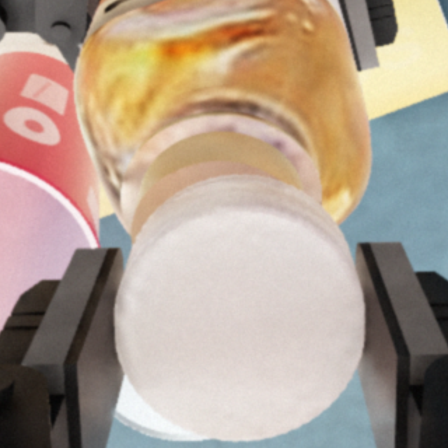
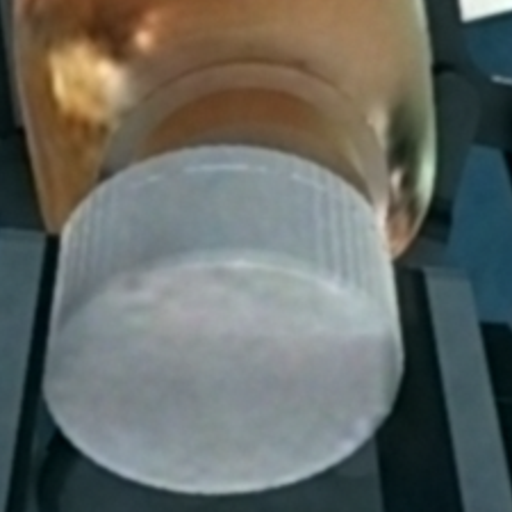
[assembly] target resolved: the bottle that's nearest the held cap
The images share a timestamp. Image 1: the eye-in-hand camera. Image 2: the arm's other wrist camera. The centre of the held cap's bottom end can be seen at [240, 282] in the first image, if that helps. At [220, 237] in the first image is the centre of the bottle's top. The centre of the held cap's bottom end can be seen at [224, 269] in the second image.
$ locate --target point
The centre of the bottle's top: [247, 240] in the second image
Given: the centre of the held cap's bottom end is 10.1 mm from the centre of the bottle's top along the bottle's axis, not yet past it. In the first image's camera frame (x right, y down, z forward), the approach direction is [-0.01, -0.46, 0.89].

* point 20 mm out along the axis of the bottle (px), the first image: [215, 316]
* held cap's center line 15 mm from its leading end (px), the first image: [240, 324]
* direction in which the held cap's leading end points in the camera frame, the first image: [-0.03, -0.20, 0.98]
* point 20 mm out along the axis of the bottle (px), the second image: [261, 332]
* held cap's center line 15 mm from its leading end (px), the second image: [223, 372]
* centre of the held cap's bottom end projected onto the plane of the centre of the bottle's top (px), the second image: [219, 226]
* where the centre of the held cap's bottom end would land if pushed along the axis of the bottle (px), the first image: [241, 245]
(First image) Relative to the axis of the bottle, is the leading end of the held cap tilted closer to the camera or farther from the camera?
farther
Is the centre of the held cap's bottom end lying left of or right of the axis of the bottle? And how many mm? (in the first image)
right, 4 mm
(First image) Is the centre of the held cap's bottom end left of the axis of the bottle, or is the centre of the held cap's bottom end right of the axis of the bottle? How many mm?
right, 4 mm
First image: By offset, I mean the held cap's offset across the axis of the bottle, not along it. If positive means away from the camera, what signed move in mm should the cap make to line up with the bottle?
-1 mm
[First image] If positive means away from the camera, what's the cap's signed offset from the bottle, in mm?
+1 mm
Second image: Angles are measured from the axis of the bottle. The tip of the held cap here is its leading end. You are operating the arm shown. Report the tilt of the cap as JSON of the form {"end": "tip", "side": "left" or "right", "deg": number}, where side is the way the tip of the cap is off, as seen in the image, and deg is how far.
{"end": "tip", "side": "right", "deg": 5.2}
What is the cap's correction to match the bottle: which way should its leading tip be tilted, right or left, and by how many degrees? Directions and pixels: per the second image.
Left, 5.2 degrees
